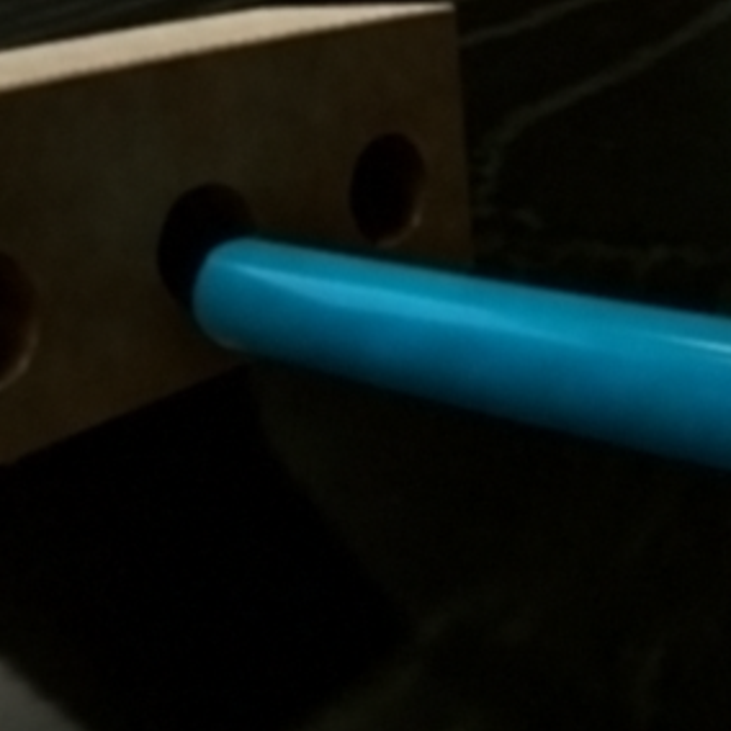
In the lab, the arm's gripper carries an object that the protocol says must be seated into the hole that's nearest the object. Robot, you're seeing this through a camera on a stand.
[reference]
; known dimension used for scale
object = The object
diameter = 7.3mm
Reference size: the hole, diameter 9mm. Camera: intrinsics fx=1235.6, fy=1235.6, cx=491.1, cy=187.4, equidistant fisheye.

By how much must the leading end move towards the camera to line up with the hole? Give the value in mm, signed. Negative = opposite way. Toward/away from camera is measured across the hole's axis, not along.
0.5
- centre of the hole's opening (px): (210,248)
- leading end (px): (228,290)
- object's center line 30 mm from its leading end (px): (601,369)
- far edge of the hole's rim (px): (257,258)
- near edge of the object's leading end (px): (187,283)
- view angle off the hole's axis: 40°
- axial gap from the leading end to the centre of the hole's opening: 2.1 mm
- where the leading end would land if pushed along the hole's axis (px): (208,286)
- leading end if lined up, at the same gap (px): (229,251)
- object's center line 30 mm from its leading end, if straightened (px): (602,367)
